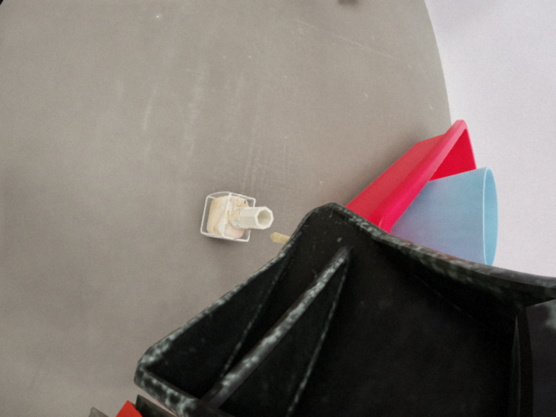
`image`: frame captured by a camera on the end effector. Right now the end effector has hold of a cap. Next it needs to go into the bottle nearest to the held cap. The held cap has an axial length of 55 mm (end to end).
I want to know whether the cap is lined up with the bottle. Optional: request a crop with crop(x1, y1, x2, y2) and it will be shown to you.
crop(200, 180, 300, 280)
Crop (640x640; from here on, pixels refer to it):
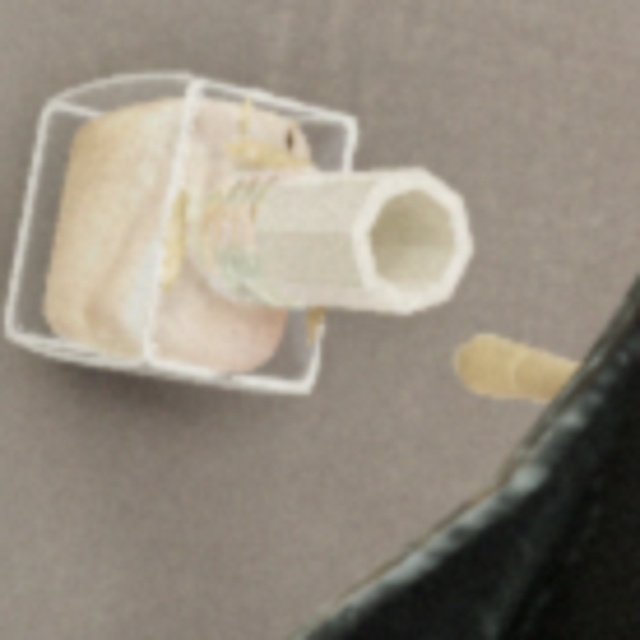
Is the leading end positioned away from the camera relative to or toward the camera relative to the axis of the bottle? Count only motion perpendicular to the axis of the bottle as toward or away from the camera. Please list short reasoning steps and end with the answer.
Leading end at (463, 359), bottle at (413, 241)
Gap along the axis ≈ 3.5 mm
Pushed straight in, it lands at (438, 356)
Its miss has a component of 33.4 px away from the camera
Scale that way ≈ 10.75 px/mm
Offset = 33.4 / 10.75 = 3.1 mm
So: away
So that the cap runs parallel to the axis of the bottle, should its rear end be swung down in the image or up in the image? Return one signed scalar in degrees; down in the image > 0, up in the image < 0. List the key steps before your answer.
Leading end at (463, 359)
10 mm back along its center line: (532, 375)
If it were straight, that would be at (542, 369)
The difference has a component of 6.6 px down in the image
At about 13.9 px/mm, that's 6.6 / 13.9 = 0.5 mm
Its rear end leans asin(0.5 / 10) = 3° that way, so its leading end points up in the image
So: -3
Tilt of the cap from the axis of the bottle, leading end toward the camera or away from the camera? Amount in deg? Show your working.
If it were straight, the cap would be seen about 35° from end-on
It's seen about 30° from end-on
Its rear end leans 35 - 30 = 5° toward the camera, so its leading end points away from the camera
So: away, 5°
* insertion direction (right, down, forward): [-0.58, 0.02, 0.81]
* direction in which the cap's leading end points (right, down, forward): [-0.51, -0.02, 0.86]
